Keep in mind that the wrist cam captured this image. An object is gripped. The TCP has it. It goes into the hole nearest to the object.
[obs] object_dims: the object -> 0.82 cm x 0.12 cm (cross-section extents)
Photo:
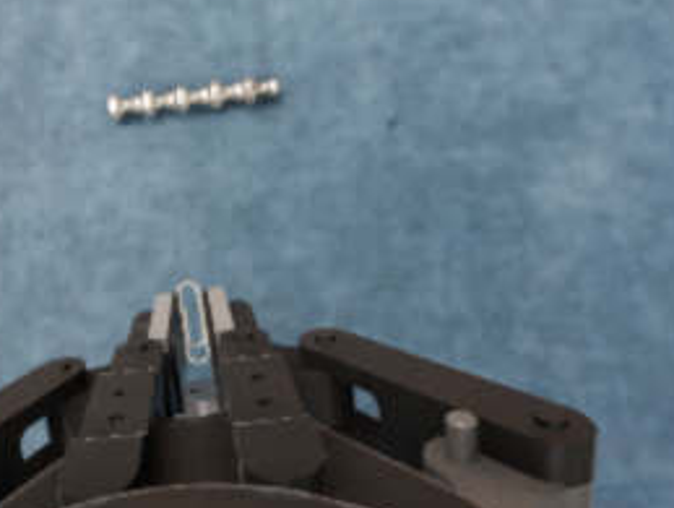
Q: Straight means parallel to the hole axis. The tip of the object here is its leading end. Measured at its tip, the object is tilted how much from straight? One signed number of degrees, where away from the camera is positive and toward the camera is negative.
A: +6°
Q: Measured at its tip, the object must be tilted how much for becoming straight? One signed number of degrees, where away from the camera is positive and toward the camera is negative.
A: -6°
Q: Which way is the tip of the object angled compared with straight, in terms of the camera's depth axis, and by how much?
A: Away from the camera, 6°
